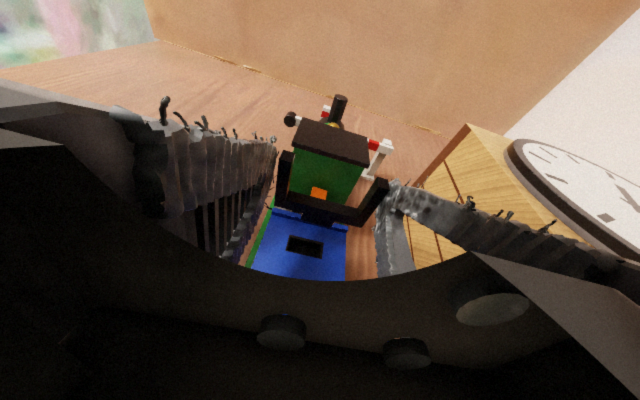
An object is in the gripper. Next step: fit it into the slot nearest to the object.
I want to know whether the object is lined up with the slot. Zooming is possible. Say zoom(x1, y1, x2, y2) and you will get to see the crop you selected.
zoom(240, 140, 370, 270)
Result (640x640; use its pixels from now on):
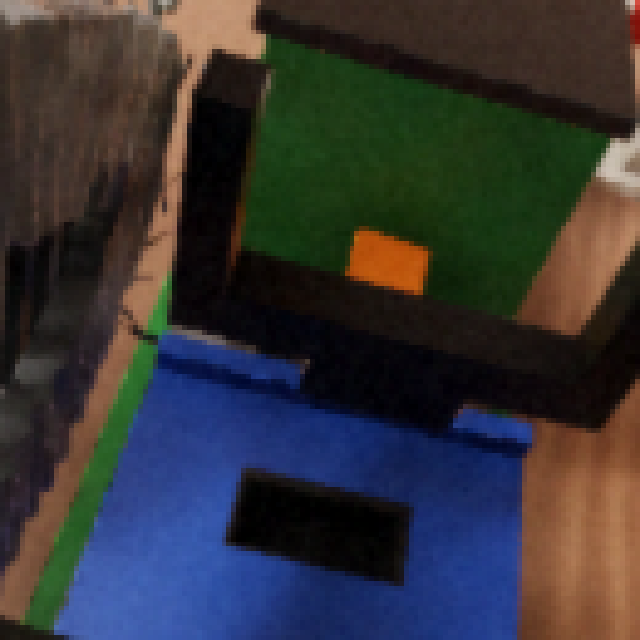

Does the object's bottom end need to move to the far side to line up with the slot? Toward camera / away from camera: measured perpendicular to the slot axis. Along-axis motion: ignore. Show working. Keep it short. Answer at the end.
Bottom at (374, 397), slot at (321, 524)
Gap along the axis ≈ 14.6 mm
Pushed straight in, it lands at (350, 455)
Its miss has a component of 75.0 px to the far side
Scale that way ≈ 6.37 px/mm
Offset = 75.0 / 6.37 = 11.8 mm
Answer: No

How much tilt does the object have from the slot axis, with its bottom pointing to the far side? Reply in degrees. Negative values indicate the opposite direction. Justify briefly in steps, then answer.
Bottom at (374, 397)
30 mm back along its center line: (438, 238)
If it were straight, that would be at (441, 239)
The difference has a component of 0.1 px to the far side
At about 6.31 px/mm, that's 0.1 / 6.31 = 0.0 mm
Its tail end leans asin(0.0 / 30) = 0° that way
Answer: 0

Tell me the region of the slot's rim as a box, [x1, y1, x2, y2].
[232, 473, 404, 577]

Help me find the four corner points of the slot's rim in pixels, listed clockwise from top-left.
(250, 473), (404, 511), (396, 577), (232, 539)

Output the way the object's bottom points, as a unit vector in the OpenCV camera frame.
[-0.24, 0.64, 0.72]
